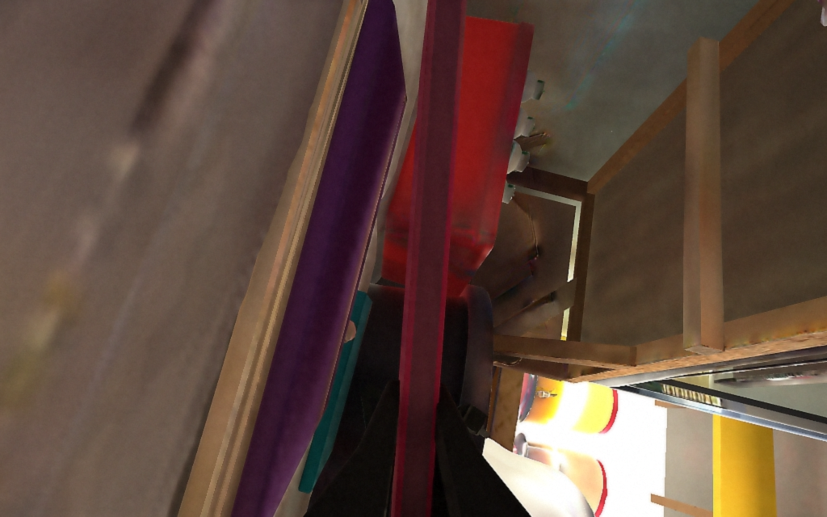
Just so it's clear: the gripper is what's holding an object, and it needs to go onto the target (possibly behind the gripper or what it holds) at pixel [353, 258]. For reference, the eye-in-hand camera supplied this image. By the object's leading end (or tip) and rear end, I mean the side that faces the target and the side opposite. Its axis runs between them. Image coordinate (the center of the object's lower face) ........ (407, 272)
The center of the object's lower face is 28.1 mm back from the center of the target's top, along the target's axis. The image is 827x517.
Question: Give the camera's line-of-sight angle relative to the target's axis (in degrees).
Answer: 83°
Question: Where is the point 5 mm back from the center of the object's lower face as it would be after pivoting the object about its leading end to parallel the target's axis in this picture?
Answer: (419, 275)
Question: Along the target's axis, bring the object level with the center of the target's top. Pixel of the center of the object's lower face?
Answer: (343, 256)
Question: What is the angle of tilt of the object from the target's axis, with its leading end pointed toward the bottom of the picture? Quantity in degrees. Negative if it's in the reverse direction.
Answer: 10
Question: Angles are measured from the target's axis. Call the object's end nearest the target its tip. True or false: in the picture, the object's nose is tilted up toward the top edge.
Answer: False
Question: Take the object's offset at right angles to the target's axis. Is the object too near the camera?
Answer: Yes
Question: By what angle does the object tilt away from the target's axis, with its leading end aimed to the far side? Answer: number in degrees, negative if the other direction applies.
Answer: -1
